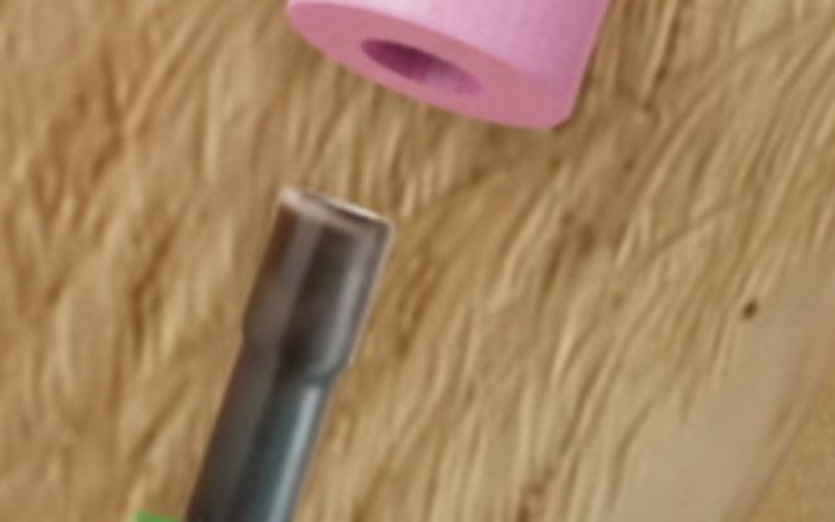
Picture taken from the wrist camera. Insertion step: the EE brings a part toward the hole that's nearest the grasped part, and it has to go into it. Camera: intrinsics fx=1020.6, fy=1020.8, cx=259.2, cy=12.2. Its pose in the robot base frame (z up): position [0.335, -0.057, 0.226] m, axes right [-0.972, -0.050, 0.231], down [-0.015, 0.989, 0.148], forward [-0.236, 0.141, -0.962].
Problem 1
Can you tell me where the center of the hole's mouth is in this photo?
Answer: (420, 68)
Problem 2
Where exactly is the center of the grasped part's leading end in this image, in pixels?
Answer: (340, 204)
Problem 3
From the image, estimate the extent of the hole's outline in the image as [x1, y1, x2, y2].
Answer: [359, 39, 484, 95]
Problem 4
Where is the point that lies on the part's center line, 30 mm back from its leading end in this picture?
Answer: (262, 443)
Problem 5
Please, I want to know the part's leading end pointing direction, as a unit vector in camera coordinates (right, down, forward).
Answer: [0.32, -0.94, 0.08]
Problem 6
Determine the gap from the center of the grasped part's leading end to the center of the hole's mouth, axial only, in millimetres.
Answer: 17.7 mm
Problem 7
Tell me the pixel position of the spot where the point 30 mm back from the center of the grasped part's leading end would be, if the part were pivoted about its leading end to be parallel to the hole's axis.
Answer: (244, 447)
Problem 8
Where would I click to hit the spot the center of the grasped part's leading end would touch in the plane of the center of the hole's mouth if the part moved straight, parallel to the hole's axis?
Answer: (392, 73)
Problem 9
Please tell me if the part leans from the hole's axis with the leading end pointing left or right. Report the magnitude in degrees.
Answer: left, 3°
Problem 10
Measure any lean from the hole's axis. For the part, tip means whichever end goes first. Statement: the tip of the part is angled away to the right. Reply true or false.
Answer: false
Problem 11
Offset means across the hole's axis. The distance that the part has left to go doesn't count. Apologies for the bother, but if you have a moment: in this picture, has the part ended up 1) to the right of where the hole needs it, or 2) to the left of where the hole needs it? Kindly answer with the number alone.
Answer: 2
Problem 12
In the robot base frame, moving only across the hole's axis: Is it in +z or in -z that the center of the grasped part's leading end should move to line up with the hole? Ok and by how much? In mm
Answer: +z, 8.3 mm
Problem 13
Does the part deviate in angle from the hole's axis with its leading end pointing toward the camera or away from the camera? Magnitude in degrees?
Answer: toward, 10°
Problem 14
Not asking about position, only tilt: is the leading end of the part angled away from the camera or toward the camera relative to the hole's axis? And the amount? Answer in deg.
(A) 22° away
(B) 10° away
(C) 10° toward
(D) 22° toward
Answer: C
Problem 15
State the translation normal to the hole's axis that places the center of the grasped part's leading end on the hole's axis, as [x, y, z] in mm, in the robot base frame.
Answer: [-0.2, -2.4, 8.3]
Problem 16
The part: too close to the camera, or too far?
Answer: Too far
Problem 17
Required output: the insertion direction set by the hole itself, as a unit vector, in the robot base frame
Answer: [-0.42, -0.87, -0.26]
